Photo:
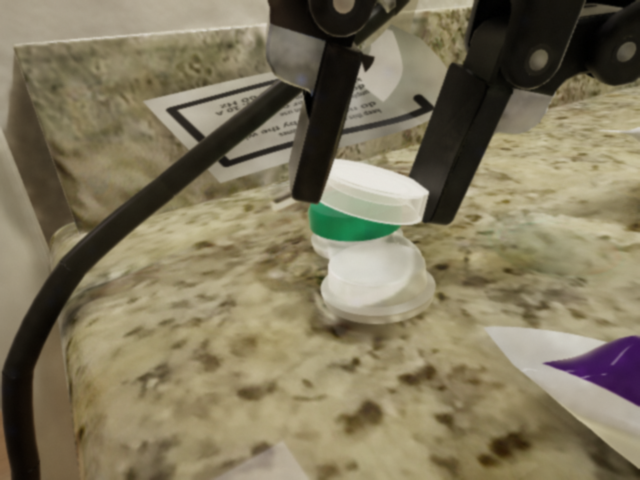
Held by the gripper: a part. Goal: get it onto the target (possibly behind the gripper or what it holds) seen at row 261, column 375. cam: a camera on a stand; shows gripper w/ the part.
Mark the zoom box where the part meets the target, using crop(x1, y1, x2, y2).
crop(300, 140, 500, 340)
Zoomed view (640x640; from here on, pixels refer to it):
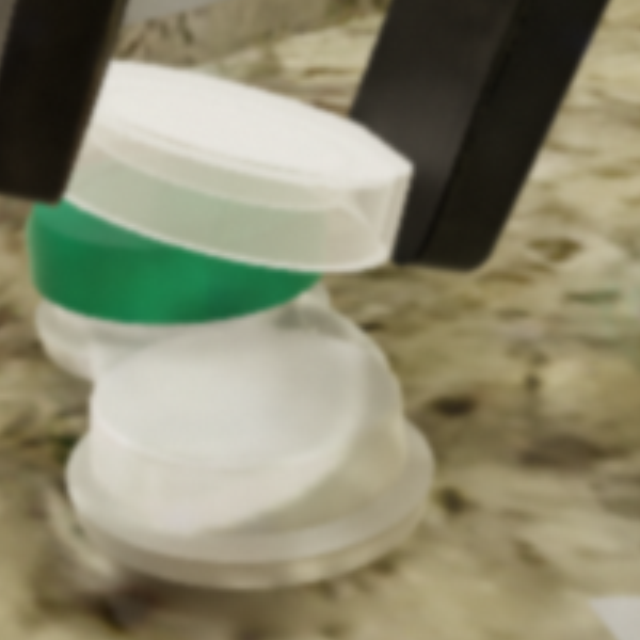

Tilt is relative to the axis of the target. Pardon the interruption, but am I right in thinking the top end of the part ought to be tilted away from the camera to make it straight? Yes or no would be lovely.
No

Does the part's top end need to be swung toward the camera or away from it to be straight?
The top end needs to be swung toward the camera.

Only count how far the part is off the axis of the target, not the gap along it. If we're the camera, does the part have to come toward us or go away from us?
toward us

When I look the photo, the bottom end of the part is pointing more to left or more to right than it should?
left

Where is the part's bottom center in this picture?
(206, 198)

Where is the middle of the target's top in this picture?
(242, 388)

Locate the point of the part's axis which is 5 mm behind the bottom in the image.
(222, 142)

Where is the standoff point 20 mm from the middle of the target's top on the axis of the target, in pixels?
(233, 171)

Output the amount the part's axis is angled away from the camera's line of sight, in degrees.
76

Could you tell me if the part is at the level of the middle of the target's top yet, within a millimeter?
no

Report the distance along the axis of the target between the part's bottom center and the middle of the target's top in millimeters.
16.5 mm

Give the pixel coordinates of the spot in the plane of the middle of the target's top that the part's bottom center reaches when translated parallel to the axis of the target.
(215, 371)

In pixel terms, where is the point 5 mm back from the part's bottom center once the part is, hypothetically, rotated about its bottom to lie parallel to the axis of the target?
(203, 142)

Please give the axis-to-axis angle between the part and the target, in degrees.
19
